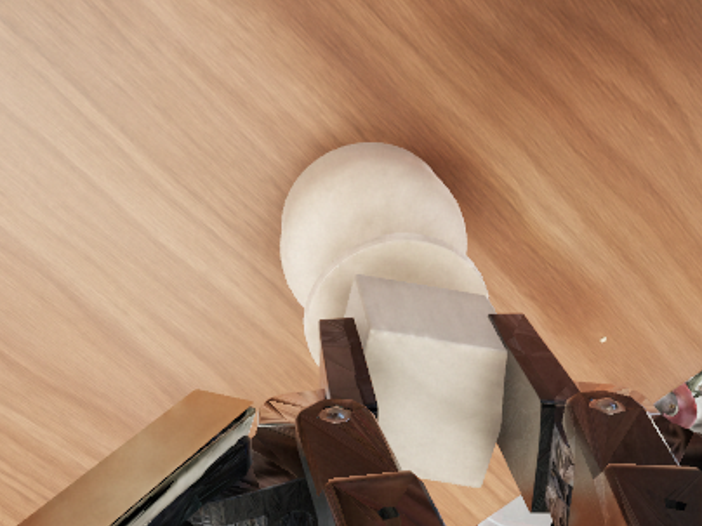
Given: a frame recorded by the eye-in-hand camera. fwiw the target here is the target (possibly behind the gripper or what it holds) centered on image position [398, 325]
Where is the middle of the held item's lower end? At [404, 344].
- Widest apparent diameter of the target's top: 188 px
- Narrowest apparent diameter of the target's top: 157 px
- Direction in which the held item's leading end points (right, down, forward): [0.01, -0.37, 0.93]
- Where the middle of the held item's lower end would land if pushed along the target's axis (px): [400, 332]
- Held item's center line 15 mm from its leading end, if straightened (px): [417, 384]
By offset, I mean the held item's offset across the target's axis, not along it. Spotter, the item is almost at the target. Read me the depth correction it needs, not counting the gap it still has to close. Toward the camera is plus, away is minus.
+2 mm
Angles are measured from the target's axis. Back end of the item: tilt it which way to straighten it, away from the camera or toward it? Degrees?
Away from the camera, 8°
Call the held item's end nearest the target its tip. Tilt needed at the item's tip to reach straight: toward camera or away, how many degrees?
Toward, 8°
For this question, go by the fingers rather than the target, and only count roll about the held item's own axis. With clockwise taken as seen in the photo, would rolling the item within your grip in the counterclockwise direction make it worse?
No
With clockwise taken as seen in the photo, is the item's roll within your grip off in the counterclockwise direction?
No
